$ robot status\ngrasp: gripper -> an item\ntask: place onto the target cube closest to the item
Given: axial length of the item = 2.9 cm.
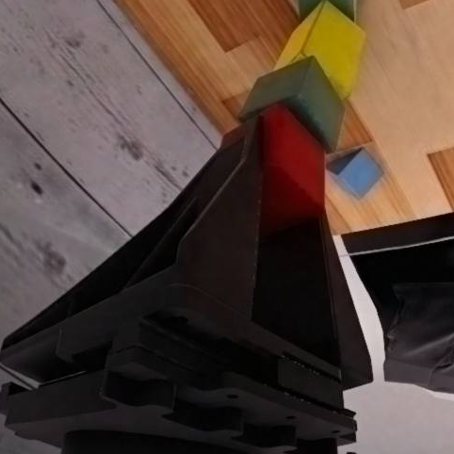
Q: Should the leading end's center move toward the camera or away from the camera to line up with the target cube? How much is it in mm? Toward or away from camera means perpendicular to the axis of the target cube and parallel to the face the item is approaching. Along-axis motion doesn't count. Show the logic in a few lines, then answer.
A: Leading end at (273, 144), target cube at (285, 135)
Gap along the axis ≈ 5.0 mm
Pushed straight on, it lands at (277, 135)
Its miss has a component of 3.8 px away from the camera
Scale that way ≈ 1.94 px/mm
Offset = 3.8 / 1.94 = 2.0 mm
So: Toward, 2.0 mm

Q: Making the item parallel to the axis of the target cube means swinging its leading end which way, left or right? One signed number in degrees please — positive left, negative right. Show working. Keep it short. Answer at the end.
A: Leading end at (273, 144)
20 mm back along its center line: (269, 183)
If it were straight, that would be at (258, 181)
The difference has a component of 10.5 px right
At about 2.91 px/mm, that's 10.5 / 2.91 = 3.6 mm
Its tail end leans asin(3.6 / 20) = 10° that way, so its leading end points left
So: -10

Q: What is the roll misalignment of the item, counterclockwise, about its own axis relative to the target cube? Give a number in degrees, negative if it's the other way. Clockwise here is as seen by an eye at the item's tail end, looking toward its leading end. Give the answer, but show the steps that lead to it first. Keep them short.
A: Across its leading end, its midline runs from (244, 159) to (305, 127)
Matched to the target cube, that would run from (242, 157) to (307, 129)
So it's rolled about 5° counterclockwise
So: 5

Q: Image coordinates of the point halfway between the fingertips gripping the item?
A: (278, 152)
